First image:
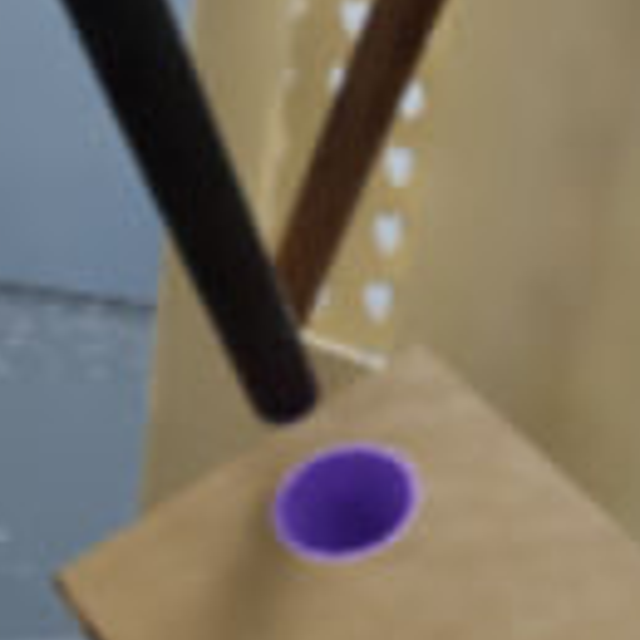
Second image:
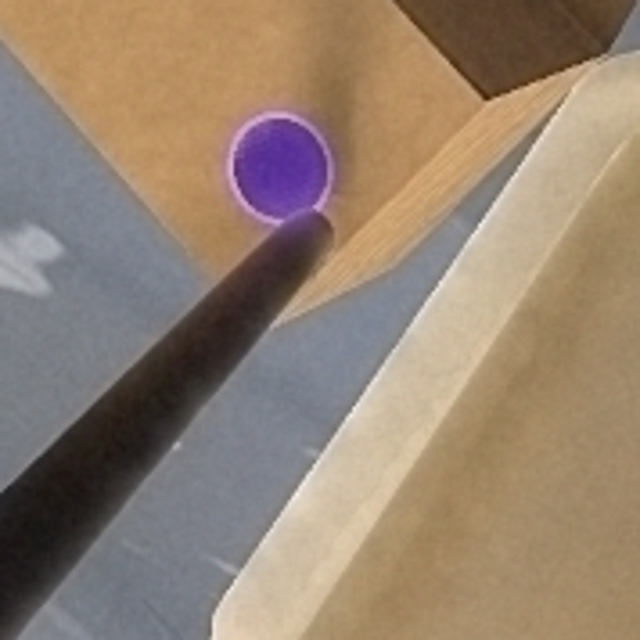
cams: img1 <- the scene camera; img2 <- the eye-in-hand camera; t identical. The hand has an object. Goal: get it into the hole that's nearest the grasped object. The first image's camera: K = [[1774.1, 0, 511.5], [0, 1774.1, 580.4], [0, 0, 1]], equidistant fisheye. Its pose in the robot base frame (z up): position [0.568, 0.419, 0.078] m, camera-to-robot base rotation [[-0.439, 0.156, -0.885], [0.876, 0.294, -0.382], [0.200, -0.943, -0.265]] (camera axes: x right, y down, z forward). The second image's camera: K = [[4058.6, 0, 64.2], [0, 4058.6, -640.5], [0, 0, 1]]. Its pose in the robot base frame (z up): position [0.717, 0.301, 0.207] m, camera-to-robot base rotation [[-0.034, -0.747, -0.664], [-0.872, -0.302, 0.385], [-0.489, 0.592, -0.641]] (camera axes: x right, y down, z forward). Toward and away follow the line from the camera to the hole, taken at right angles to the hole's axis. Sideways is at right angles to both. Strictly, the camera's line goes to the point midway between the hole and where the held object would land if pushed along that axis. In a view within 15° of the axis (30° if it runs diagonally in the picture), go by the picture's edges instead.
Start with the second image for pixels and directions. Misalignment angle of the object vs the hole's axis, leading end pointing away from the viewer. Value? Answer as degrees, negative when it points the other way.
4

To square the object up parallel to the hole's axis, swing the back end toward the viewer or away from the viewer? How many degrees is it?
4° away

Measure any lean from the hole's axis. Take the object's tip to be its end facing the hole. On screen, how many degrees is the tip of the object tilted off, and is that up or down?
7°, up

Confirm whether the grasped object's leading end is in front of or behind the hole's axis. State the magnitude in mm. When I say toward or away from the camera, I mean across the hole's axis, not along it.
1 mm in front
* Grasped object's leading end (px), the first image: (291, 408)
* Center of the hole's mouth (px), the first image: (346, 501)
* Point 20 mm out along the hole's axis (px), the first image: (246, 194)
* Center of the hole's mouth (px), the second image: (280, 168)
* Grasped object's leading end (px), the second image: (310, 232)
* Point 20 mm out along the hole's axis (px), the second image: (172, 210)
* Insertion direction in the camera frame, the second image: [0.39, 0.05, 0.92]
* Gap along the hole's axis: 3 mm
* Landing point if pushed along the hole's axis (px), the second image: (324, 226)
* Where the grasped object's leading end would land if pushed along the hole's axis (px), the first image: (303, 444)

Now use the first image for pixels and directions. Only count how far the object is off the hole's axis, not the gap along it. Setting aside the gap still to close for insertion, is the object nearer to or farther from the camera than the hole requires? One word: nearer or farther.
farther

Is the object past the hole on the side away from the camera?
Yes

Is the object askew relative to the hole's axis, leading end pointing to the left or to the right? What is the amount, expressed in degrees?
4° right
